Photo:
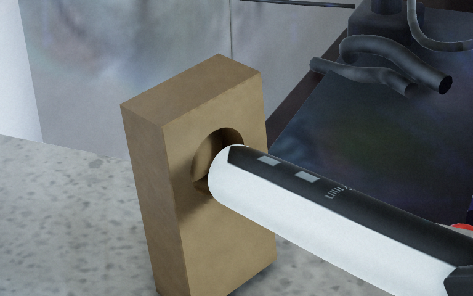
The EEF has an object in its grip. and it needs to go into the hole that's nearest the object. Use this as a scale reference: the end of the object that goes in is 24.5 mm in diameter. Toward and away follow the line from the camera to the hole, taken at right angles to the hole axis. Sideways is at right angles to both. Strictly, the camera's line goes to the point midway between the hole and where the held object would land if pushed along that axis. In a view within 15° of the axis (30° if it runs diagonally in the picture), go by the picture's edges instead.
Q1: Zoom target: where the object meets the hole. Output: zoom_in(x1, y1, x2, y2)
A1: zoom_in(120, 36, 380, 296)
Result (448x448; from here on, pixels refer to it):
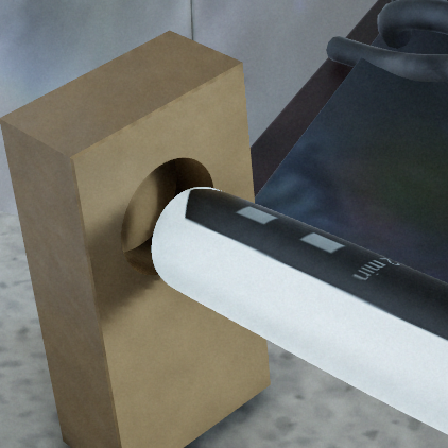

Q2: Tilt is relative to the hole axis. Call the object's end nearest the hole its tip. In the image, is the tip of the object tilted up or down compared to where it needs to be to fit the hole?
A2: down

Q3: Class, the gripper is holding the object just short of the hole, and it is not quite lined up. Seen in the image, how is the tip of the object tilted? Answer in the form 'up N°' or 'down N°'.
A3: down 4°

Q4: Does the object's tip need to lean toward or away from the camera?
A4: It needs to lean toward the camera.

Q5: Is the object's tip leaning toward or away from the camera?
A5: It's leaning away from the camera.

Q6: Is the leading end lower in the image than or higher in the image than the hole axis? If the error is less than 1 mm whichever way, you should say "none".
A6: lower

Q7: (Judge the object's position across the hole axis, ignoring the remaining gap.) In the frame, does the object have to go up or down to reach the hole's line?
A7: It has to go up in the frame.
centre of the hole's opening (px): (169, 217)
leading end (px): (187, 235)
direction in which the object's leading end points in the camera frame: [-0.69, -0.28, 0.67]
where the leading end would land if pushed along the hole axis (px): (166, 223)
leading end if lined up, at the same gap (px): (189, 228)
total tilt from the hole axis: 5°
